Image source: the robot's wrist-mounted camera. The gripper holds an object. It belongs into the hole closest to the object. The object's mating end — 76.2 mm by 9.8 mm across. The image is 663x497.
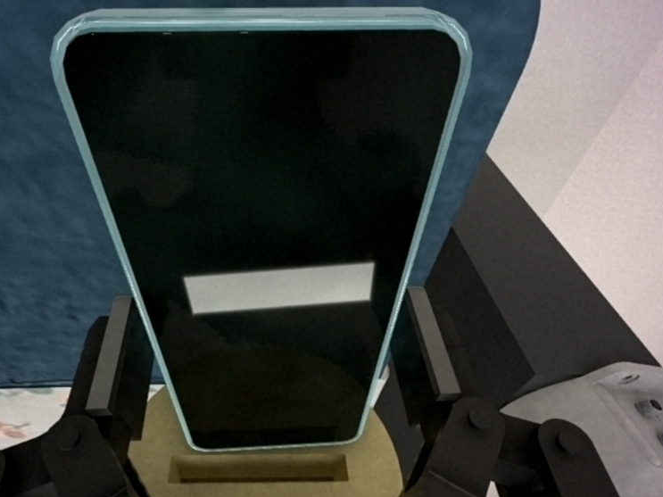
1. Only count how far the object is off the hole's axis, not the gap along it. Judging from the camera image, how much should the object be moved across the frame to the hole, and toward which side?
5.5 mm toward the left

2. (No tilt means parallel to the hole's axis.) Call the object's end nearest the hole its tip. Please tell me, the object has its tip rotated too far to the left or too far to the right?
Too far to the right.

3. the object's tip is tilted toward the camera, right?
yes

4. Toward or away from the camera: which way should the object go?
Toward the camera

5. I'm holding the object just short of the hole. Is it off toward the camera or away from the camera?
It's off away from the camera.
